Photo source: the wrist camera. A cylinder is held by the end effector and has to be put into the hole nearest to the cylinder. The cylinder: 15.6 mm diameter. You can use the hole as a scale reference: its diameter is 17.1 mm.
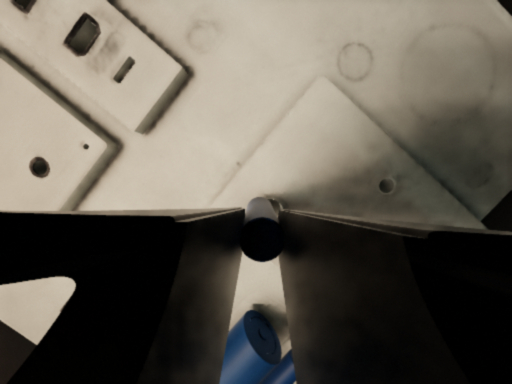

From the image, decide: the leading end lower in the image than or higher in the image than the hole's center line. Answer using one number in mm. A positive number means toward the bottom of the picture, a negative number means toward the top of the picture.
-2
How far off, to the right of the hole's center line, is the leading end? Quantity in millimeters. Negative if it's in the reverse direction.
-6
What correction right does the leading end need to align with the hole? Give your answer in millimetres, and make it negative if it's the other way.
6
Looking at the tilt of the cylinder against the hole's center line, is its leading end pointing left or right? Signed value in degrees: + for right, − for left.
0.6
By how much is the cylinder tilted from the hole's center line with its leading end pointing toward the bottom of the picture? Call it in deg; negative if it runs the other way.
-0.7
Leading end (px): [259, 209]
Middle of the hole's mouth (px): [269, 212]
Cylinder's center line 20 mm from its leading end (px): [260, 217]
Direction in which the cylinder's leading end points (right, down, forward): [0.00, -0.11, 0.99]
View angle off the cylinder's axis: 12.2°
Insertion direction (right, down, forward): [-0.01, -0.10, 0.99]
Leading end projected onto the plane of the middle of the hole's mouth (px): [259, 208]
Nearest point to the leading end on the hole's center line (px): [269, 213]
